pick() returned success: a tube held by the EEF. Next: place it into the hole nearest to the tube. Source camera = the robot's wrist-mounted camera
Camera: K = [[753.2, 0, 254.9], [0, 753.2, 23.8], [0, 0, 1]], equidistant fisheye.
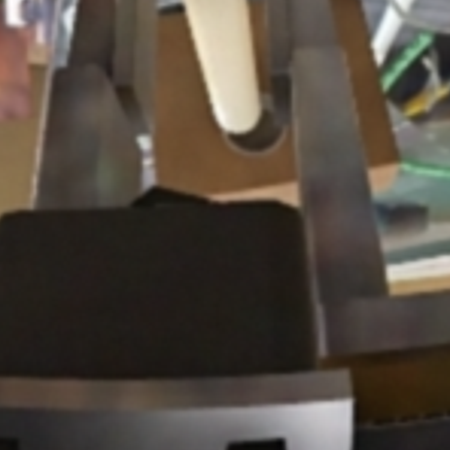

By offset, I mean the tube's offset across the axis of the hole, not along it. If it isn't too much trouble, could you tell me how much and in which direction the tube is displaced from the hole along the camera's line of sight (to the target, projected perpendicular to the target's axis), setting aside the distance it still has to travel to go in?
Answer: 3.9 mm away from the camera
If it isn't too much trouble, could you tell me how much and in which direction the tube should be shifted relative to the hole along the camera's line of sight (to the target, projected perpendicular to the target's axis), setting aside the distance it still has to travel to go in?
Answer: 3.9 mm toward the camera
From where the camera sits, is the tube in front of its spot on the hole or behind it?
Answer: behind
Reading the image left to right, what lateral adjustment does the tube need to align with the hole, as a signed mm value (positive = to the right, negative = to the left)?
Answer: +4.8 mm
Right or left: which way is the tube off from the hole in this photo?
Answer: It's off to the left.
